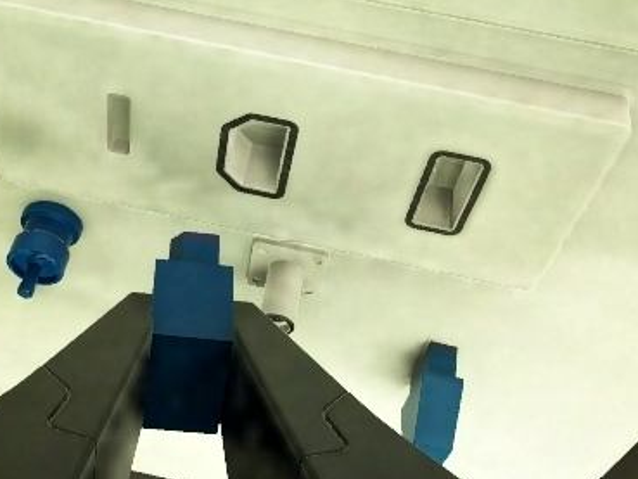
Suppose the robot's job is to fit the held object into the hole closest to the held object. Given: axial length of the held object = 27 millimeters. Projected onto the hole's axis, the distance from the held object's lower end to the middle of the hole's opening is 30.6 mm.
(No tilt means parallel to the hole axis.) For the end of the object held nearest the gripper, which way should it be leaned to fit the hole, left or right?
left
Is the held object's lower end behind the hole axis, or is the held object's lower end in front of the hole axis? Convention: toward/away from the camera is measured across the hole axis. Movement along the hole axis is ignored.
In front
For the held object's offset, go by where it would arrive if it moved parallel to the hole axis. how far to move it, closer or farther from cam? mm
farther, 1.9 mm
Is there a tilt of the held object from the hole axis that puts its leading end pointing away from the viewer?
Yes
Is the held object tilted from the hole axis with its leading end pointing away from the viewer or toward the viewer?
Away
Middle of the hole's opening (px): (255, 156)
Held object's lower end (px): (190, 269)
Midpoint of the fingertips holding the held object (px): (196, 315)
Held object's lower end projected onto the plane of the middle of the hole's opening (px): (224, 142)
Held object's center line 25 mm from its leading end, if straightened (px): (156, 398)
